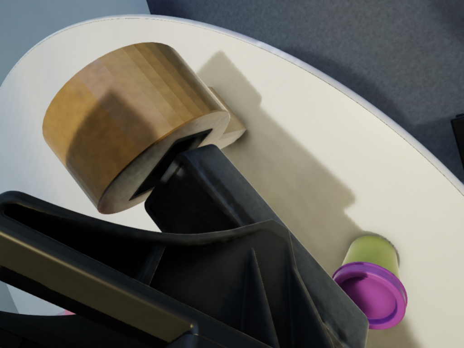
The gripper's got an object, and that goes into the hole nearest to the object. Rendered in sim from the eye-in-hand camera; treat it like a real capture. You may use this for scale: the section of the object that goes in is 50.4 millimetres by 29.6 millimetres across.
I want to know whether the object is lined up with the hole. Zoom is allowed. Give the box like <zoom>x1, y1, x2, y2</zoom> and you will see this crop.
<zoom>90, 80, 260, 250</zoom>
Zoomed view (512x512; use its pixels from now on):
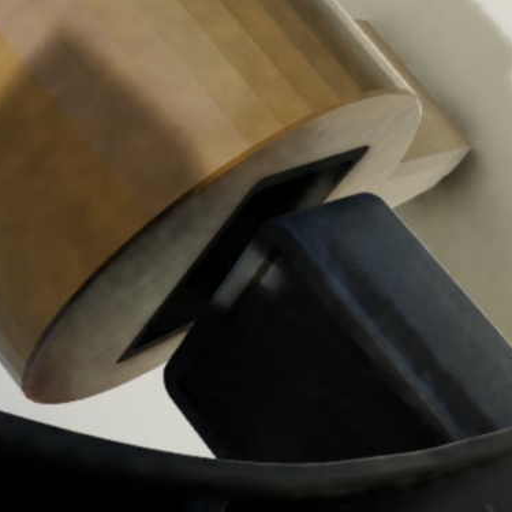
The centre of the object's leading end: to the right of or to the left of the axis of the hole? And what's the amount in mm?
0 mm
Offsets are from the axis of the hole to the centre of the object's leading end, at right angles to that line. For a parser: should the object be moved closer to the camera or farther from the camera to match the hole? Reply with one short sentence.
It should be moved farther from the camera.
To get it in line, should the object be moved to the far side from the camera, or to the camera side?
To the far side from the camera, 8 mm.
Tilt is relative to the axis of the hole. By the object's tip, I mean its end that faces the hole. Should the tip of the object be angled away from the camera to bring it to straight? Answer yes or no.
no
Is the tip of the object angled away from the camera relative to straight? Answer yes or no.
yes
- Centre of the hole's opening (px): (242, 255)
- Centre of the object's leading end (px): (260, 279)
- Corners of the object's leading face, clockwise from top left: (264, 211), (365, 184), (257, 329), (155, 372)
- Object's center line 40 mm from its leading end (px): (392, 439)
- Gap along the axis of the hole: 8 mm
